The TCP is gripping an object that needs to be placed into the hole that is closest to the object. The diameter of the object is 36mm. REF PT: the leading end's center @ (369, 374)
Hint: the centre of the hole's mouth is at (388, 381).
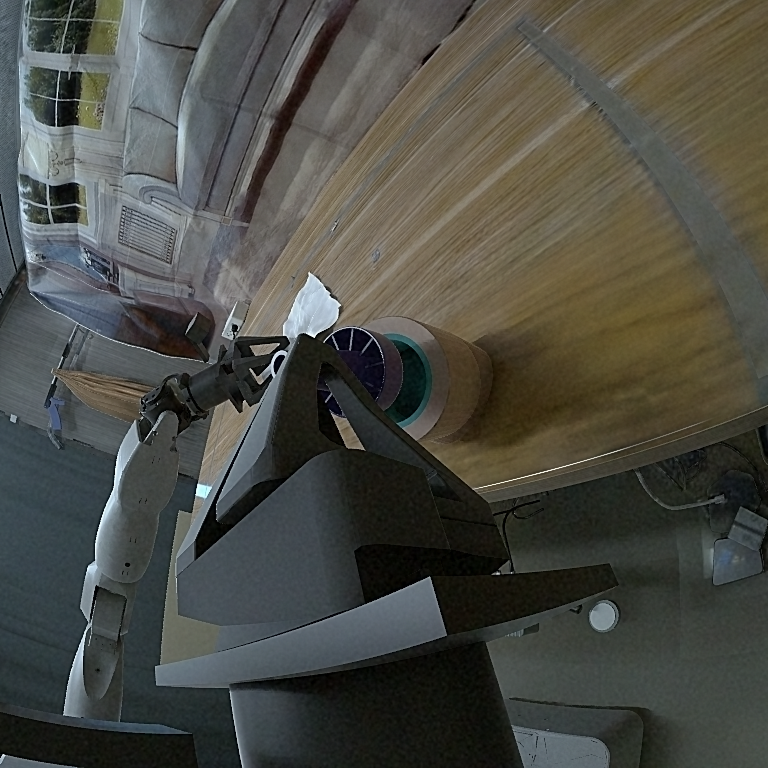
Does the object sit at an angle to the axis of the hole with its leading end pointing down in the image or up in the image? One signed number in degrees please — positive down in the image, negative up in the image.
0.5
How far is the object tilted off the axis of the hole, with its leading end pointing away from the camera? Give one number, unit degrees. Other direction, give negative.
-1.0
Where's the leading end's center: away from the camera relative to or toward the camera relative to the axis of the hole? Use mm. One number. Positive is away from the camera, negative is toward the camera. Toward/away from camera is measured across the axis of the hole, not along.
-0.4
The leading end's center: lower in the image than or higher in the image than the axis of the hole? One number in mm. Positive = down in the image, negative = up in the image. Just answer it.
-2.8
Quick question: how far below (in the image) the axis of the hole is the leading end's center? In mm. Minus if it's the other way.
-2.8
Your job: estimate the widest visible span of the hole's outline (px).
85 px
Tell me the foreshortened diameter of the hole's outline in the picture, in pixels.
72 px
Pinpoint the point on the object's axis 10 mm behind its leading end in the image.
(355, 372)
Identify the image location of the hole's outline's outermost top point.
(390, 339)
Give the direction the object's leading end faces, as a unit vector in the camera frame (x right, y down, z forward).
[0.54, 0.03, 0.84]
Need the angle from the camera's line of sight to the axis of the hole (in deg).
31.2 deg
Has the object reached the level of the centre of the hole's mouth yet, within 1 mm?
No
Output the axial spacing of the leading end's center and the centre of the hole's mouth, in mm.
16.1 mm
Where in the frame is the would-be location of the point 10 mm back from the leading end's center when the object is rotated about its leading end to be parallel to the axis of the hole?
(355, 372)
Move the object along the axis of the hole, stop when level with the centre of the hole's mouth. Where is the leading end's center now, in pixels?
(389, 375)
